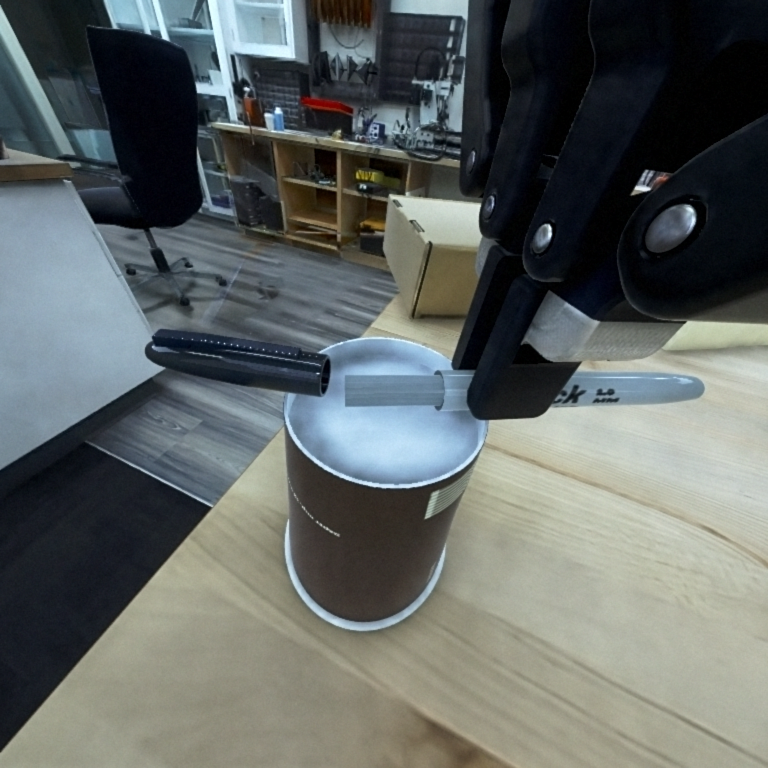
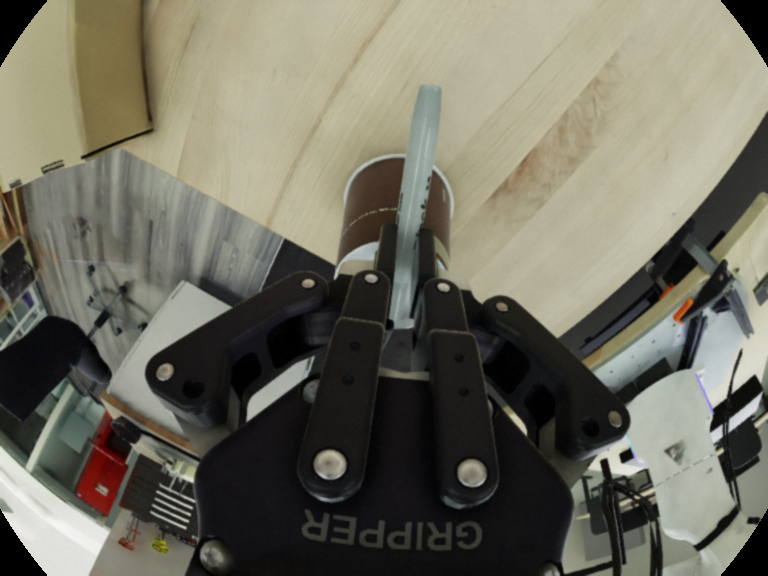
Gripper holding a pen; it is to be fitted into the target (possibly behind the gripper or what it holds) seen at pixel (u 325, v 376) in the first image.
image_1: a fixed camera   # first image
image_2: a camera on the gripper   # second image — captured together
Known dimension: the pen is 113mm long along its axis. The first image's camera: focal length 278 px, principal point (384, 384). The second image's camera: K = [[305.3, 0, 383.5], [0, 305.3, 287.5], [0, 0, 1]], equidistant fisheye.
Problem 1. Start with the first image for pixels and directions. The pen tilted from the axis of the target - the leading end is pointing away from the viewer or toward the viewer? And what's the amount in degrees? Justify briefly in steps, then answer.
If it were straight, the pen would be seen about 82° from end-on
It's seen about 89° from end-on
Its rear end leans 89 - 82 = 7° away from the viewer, so its leading end points toward the viewer
Answer: toward, 7°
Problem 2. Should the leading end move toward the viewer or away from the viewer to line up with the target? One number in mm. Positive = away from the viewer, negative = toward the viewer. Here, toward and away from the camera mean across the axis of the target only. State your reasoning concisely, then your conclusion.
The first image: leading end at (345, 391), target at (325, 376)
The second image: leading end at (394, 314), target at (384, 322)
Let g be the gap along the axis, d the offset away from the first image's camera, and s the offset downward in the first image
s ≈ 3.4 mm
In the first image it looks 5.8 mm out along the axis: 0.98 g + 0.22 d = 5.8
In the second image it looks 3.1 mm across the axis (right is positive): -0.86 d + 0.52 s = 3.1
Solving: g = 6.3 mm, d = -1.5 mm
Answer: 1.5
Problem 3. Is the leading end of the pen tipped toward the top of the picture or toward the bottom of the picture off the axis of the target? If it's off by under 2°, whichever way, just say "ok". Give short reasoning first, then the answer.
Leading end at (345, 391)
50 mm back along its center line: (512, 389)
If it were straight, that would be at (523, 417)
The difference has a component of 26.8 px toward the top of the picture
At about 3.46 px/mm, that's 26.8 / 3.46 = 7.7 mm
Its rear end leans asin(7.7 / 50) = 9° that way, so its leading end points toward the bottom of the picture
Answer: down
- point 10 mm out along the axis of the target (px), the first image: (360, 381)
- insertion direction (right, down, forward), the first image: [-0.99, -0.15, 0.01]
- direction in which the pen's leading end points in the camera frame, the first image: [-0.99, 0.01, -0.12]
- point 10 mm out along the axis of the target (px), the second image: (389, 309)
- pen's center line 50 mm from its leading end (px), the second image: (407, 233)
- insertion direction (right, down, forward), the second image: [-0.30, 0.72, 0.62]
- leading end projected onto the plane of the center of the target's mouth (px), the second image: (390, 322)
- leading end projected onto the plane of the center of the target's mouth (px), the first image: (322, 387)
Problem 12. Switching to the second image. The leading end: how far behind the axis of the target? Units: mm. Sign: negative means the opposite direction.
2.1
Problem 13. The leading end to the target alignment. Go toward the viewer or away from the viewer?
toward
